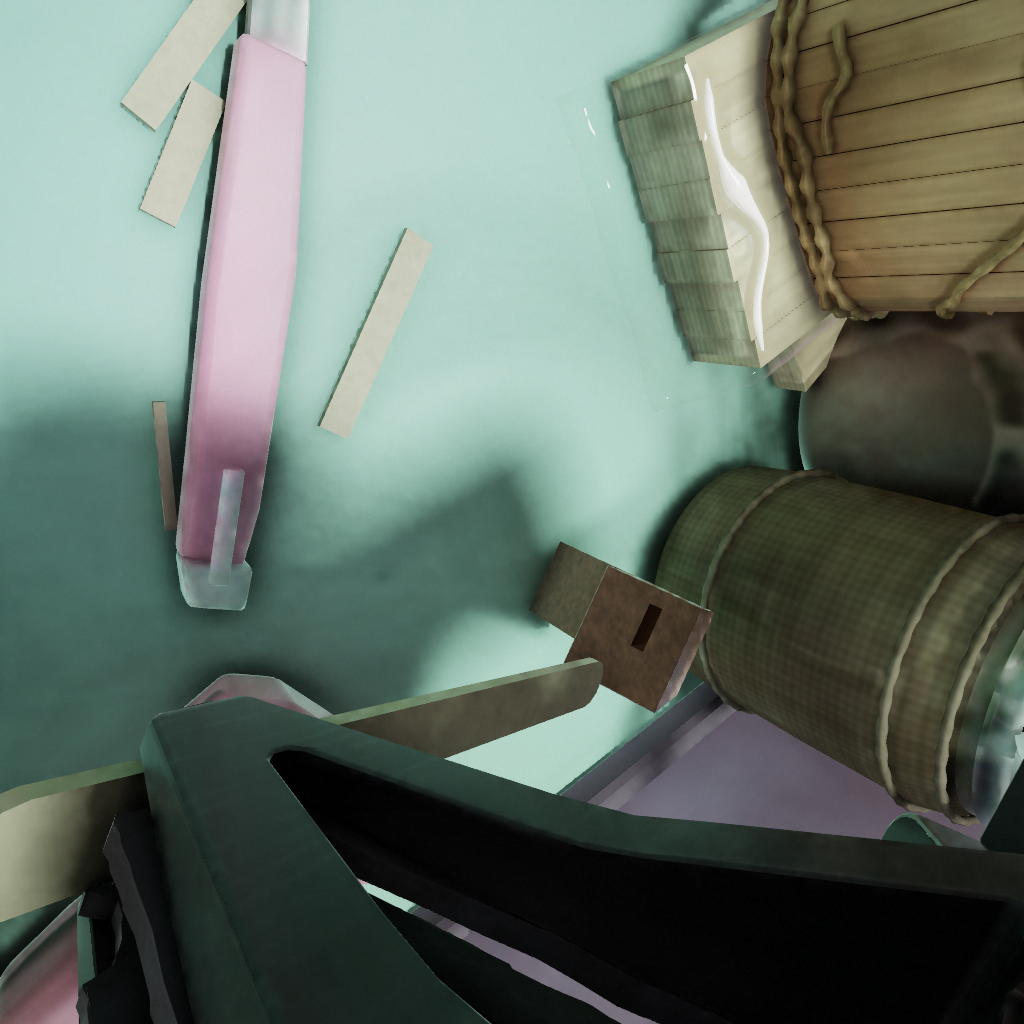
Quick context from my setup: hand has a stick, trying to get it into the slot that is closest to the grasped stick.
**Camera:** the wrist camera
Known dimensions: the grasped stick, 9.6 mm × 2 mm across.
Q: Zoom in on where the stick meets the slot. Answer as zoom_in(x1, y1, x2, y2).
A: zoom_in(480, 550, 740, 810)
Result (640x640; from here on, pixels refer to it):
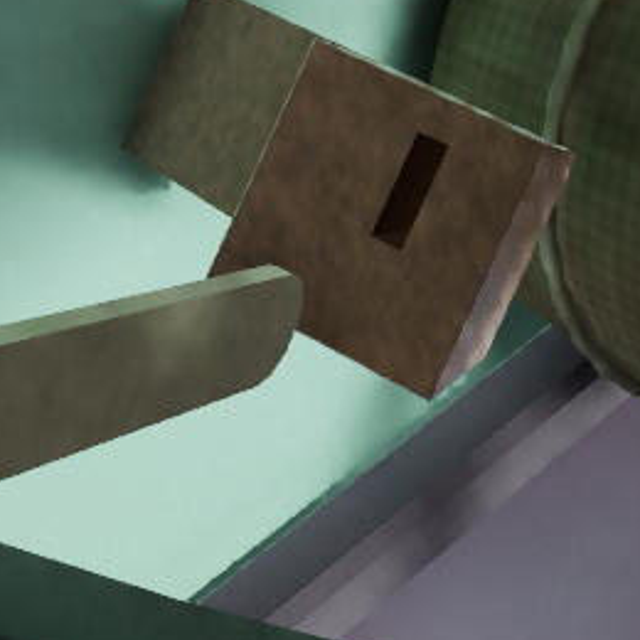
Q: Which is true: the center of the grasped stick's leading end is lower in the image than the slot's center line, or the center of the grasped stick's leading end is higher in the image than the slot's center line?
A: lower
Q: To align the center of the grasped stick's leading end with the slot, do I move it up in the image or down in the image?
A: up
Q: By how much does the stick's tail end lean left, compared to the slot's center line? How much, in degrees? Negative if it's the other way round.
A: +10.9
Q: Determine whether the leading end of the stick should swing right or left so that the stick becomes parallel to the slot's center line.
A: left
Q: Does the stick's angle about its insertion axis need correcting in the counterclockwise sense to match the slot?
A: No.
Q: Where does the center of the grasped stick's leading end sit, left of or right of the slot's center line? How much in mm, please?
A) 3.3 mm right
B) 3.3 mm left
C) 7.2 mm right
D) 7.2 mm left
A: D
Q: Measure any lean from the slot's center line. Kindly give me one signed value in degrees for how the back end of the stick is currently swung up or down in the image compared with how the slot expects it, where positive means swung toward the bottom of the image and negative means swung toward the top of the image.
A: +3.2°
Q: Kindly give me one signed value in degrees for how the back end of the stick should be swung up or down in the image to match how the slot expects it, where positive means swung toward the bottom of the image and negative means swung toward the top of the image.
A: -3.2°
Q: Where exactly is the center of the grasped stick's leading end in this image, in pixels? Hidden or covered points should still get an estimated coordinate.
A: (287, 318)
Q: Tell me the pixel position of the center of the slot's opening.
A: (409, 190)
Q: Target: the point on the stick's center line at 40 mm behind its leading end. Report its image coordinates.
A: (36, 393)
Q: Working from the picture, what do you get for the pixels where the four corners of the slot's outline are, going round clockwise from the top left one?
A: (418, 131), (449, 145), (401, 250), (370, 235)
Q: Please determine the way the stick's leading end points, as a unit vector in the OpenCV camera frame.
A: [0.50, 0.09, 0.86]
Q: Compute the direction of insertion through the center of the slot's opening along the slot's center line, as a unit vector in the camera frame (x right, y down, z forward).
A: [0.32, 0.15, 0.93]
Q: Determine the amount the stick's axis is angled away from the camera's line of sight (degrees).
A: 24.3 degrees
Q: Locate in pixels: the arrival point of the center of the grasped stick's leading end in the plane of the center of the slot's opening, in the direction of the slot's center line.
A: (336, 303)
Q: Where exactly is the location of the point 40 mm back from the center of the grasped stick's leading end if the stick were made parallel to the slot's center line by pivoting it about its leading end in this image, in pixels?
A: (148, 361)
